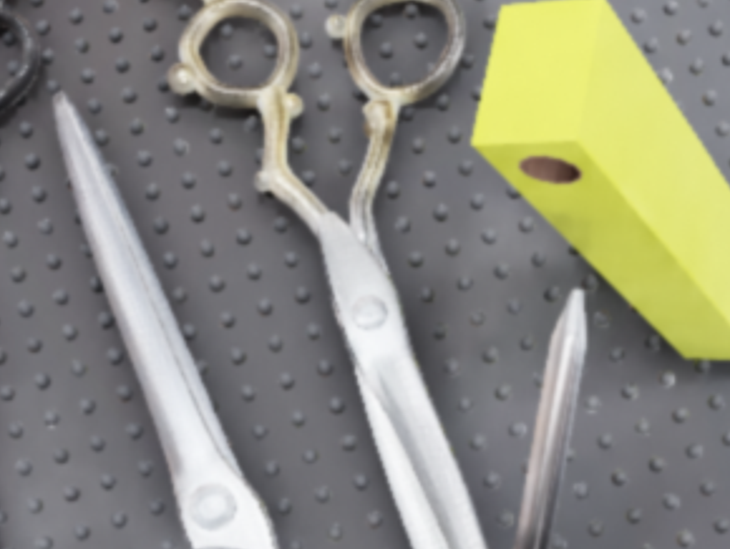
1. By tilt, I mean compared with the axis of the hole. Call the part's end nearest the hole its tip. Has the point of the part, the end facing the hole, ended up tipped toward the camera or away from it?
Toward the camera
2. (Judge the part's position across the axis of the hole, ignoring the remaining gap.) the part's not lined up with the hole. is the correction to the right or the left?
to the left
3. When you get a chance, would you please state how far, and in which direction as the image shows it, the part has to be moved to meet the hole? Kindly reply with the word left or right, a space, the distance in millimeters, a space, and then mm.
left 6.6 mm
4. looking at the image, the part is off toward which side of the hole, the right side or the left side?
the right side
